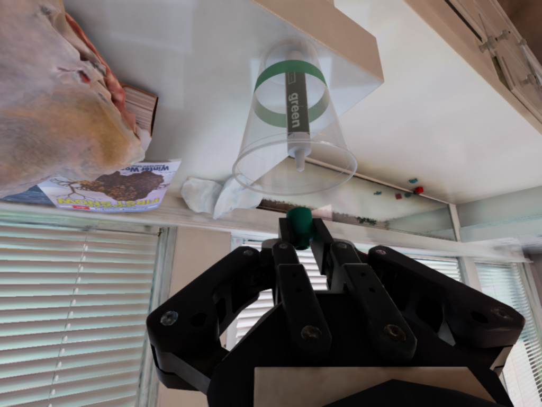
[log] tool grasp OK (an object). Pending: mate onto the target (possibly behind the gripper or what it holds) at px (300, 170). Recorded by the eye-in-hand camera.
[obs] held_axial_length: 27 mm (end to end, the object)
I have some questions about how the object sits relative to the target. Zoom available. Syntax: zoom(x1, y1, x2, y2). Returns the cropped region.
zoom(260, 150, 370, 260)
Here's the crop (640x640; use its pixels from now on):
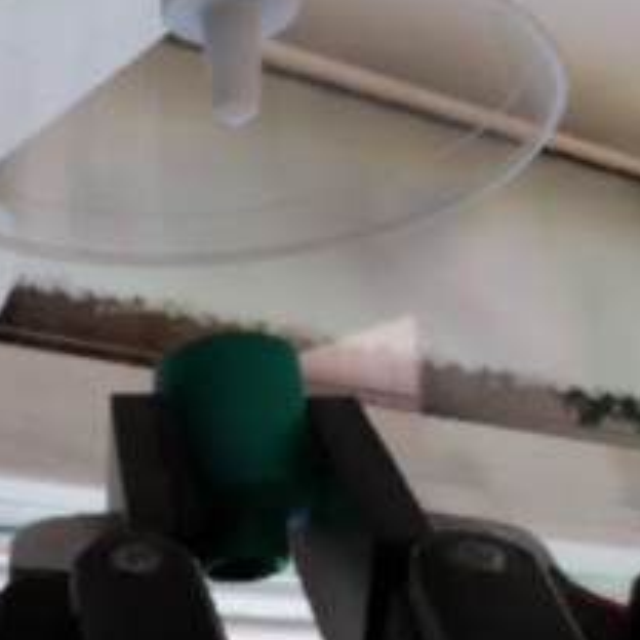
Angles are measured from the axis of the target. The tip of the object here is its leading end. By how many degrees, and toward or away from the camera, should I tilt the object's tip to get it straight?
13 degrees, toward the camera.
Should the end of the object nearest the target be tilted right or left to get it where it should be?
right
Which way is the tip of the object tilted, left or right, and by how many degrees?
Left, 2 degrees
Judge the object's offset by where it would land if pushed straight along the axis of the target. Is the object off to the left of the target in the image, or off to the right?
It's off to the left.
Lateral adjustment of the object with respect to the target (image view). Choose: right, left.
Right
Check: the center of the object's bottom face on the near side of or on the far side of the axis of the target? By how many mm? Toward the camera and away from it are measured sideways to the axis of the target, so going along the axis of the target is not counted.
7.0 mm to the far side
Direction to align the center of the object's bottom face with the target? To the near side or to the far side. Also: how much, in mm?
7.0 mm to the near side
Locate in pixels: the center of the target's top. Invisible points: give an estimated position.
[236, 121]
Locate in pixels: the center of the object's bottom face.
[224, 362]
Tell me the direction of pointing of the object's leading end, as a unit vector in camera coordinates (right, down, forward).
[-0.02, -0.86, 0.52]
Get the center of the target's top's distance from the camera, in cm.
18.0 cm
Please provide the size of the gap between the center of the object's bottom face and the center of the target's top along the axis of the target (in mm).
29.7
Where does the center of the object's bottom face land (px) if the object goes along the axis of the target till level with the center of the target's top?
[213, 145]
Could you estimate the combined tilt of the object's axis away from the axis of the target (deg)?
13
